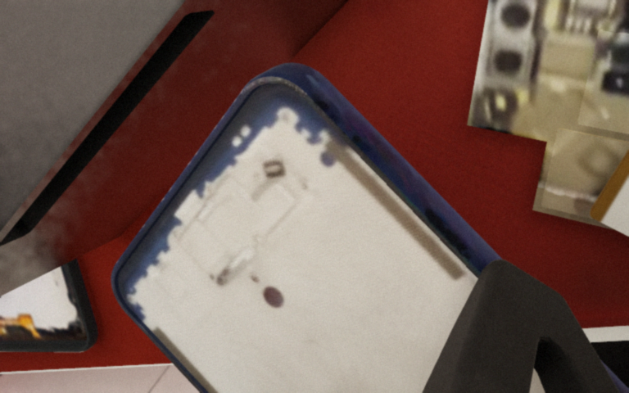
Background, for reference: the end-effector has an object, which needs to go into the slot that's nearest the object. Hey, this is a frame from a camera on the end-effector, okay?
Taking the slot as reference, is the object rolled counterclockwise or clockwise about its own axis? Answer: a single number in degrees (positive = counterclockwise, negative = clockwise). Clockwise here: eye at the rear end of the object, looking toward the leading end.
7.5
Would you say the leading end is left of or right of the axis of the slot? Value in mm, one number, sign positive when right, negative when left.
9.0
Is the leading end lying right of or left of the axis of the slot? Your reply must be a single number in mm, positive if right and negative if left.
9.0
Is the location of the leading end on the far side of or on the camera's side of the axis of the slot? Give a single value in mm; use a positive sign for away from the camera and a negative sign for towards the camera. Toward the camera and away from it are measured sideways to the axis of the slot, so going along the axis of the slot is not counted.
-7.5
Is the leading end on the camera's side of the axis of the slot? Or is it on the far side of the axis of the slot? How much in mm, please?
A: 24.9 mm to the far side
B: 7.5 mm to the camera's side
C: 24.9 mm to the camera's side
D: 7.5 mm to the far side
B
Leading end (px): (181, 179)
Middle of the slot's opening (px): (95, 141)
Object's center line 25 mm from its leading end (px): (269, 271)
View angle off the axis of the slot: 73.2°
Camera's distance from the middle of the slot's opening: 16.1 cm
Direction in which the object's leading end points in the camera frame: [-0.69, -0.72, 0.05]
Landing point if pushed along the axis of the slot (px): (124, 106)
